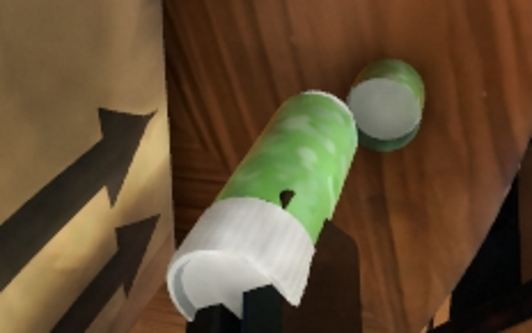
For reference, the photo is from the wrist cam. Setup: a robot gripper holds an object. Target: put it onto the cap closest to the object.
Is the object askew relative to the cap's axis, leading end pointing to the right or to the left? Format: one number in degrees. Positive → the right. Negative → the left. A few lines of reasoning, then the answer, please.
Leading end at (319, 125)
50 mm back along its center line: (240, 282)
If it were straight, that would be at (236, 282)
The difference has a component of 3.6 px to the right
At about 7.09 px/mm, that's 3.6 / 7.09 = 0.5 mm
Its tail end leans asin(0.5 / 50) = 1° that way, so its leading end points to the left
So: -1
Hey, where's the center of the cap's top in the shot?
(383, 107)
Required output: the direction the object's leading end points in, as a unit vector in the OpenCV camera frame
[0.22, -0.62, 0.75]
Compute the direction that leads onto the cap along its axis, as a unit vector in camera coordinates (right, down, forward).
[0.23, -0.62, 0.75]
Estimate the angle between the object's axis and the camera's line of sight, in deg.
29
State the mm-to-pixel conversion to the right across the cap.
4.2
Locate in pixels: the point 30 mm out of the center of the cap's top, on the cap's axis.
(361, 171)
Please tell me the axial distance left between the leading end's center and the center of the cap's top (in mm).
18.3
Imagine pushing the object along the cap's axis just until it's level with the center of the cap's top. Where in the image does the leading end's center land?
(337, 91)
